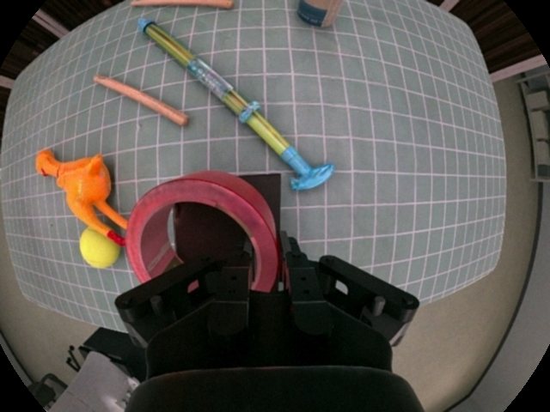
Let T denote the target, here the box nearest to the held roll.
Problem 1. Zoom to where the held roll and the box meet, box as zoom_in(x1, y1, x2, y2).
zoom_in(90, 130, 310, 350)
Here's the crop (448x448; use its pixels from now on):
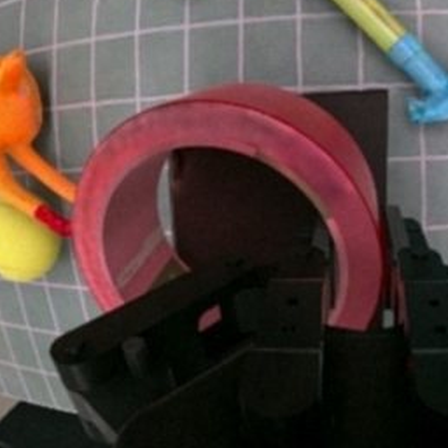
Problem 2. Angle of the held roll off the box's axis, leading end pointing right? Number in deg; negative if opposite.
0
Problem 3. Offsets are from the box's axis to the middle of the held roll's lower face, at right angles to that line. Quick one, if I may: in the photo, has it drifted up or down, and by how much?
Up, 8.7 mm
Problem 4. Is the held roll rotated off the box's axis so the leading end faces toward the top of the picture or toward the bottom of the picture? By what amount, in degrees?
10° up
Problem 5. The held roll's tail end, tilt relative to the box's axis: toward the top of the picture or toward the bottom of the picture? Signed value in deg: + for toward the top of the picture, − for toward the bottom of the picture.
-10
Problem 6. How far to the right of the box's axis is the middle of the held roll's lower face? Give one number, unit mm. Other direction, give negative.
-8.1
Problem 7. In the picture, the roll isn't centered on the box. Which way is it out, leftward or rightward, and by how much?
Leftward, 8.1 mm
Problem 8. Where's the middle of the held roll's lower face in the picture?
[246, 214]
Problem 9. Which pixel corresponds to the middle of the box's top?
[273, 226]
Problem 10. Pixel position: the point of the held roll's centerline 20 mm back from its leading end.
[235, 236]
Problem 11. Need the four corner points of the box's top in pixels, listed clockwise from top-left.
[164, 94], [389, 93], [384, 342], [183, 333]
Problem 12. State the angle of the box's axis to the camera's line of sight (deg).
19
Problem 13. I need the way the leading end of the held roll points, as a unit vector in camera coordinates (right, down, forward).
[-0.06, -0.28, 0.96]
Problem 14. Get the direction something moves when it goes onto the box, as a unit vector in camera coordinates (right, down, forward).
[-0.05, -0.11, 0.99]
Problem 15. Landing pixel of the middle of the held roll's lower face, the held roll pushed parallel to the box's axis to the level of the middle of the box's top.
[254, 207]
